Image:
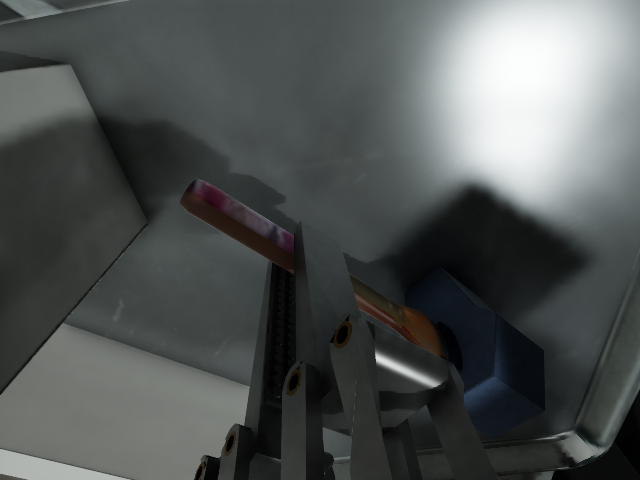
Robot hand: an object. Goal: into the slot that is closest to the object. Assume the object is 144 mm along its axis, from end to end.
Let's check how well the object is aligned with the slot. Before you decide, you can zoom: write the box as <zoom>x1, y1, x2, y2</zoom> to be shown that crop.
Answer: <zoom>310, 260, 470, 420</zoom>
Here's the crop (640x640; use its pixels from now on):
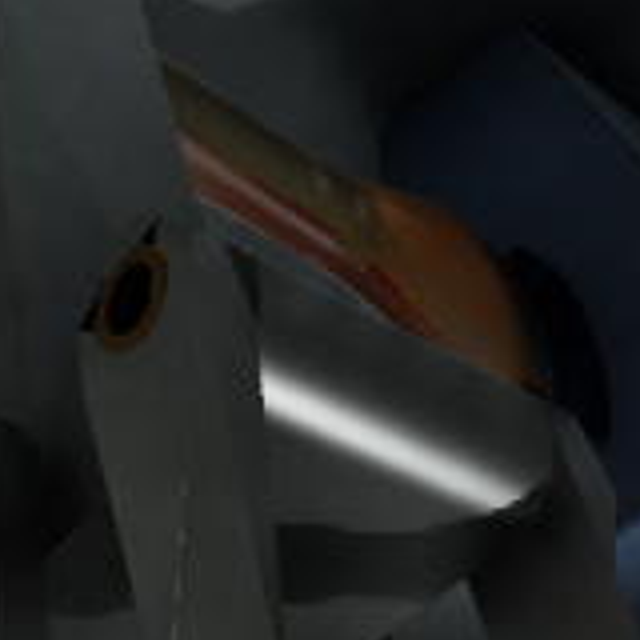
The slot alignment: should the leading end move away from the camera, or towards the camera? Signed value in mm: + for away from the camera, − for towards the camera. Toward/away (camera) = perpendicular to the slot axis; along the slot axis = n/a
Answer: 0.0
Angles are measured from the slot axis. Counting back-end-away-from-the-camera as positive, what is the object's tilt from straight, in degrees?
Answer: 4 degrees
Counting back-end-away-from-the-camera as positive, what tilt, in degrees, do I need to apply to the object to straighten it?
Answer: -4 degrees
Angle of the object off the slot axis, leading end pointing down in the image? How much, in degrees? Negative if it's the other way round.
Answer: -2
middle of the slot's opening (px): [549, 348]
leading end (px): [532, 340]
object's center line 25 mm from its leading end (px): [388, 254]
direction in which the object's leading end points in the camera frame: [0.81, 0.51, 0.28]
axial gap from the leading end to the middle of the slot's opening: 3.0 mm
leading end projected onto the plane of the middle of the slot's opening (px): [547, 350]
